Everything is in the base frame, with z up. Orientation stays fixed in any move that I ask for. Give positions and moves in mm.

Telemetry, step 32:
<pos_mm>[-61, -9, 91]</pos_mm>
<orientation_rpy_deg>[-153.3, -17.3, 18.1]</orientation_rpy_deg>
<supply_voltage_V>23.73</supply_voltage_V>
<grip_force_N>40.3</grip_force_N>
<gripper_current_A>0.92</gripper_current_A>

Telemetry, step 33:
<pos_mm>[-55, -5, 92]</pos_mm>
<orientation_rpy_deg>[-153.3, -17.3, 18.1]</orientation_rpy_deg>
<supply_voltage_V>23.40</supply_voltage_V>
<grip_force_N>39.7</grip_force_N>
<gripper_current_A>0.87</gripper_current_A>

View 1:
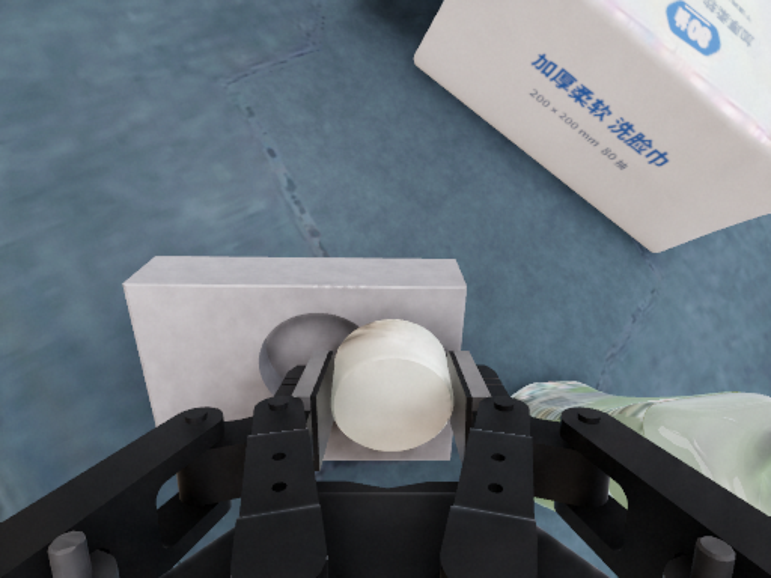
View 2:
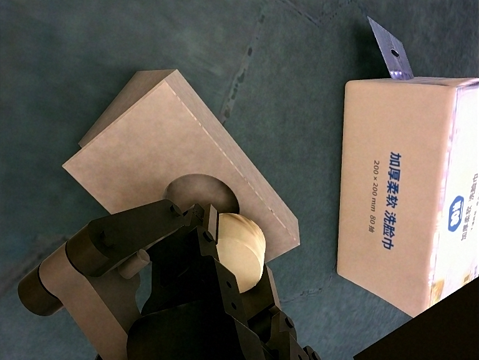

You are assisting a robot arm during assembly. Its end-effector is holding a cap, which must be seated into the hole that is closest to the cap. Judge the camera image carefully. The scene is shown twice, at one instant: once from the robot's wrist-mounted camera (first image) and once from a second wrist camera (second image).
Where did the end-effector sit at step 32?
[-61, -9, 91]
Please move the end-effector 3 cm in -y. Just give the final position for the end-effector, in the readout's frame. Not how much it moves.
[-55, -35, 92]
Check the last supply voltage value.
23.40 V
